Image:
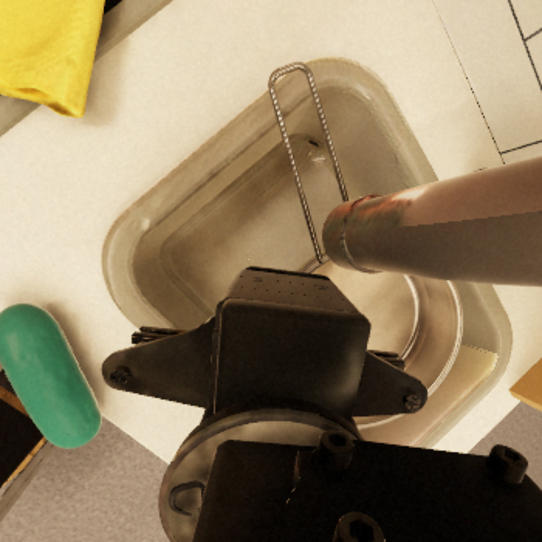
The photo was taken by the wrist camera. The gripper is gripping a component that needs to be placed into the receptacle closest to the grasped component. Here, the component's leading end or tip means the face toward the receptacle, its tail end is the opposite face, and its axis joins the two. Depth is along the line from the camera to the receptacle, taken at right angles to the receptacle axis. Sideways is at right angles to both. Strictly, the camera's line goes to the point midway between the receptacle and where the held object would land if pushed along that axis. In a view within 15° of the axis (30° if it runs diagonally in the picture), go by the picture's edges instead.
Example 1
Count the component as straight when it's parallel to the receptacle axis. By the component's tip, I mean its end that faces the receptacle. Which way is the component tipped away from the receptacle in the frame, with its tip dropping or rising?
rising
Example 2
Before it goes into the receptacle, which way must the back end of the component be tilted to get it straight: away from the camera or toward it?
The back end must be tilted 2° away from the camera.
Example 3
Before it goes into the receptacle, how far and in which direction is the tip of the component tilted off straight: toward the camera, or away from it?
2° away from the camera
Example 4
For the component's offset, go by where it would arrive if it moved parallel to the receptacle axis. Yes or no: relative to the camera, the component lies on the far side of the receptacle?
No
